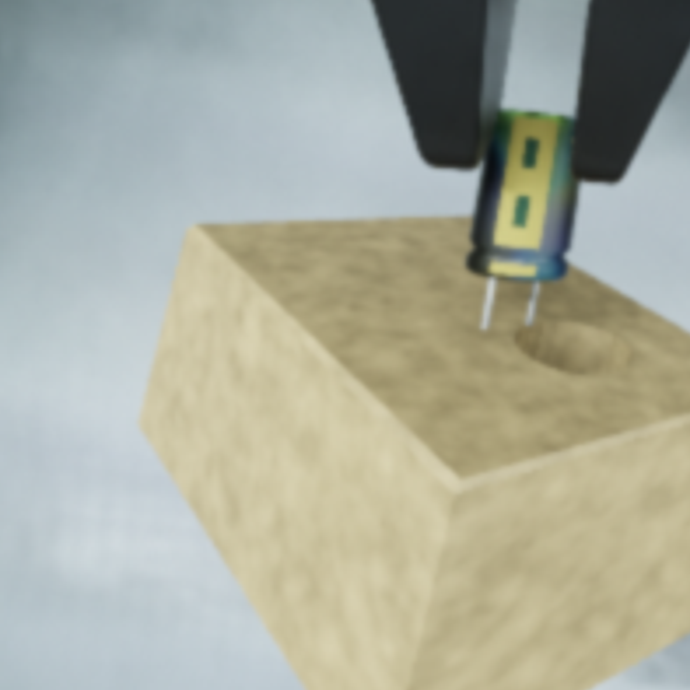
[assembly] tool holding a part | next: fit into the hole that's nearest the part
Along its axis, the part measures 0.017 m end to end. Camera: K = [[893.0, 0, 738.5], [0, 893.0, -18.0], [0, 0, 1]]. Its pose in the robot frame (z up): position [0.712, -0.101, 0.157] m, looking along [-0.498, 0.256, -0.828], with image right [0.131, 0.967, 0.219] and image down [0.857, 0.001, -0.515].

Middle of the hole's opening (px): (574, 346)
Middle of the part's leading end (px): (507, 328)
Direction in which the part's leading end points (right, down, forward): [-0.11, 0.97, -0.22]
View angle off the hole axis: 68 degrees

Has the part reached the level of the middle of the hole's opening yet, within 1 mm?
Yes
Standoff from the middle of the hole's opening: 0.05 cm
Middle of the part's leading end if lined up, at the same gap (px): (575, 340)
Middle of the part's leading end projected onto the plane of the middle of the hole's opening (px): (506, 333)

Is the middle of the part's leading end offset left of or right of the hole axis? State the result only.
Left

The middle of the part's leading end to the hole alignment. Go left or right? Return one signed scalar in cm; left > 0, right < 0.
-0.57

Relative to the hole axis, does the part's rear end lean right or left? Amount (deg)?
Left, 5 degrees

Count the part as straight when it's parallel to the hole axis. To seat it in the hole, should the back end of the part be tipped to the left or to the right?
right

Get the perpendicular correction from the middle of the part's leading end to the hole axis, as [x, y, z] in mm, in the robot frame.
[1.5, 5.5, 0.0]

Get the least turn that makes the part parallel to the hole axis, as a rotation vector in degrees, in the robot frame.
[0, 12, -4]

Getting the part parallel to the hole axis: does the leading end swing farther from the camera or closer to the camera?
Farther

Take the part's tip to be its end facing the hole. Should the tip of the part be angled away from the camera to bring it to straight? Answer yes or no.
yes

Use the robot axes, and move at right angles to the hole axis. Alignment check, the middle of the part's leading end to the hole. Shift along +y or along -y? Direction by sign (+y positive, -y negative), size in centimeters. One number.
0.55
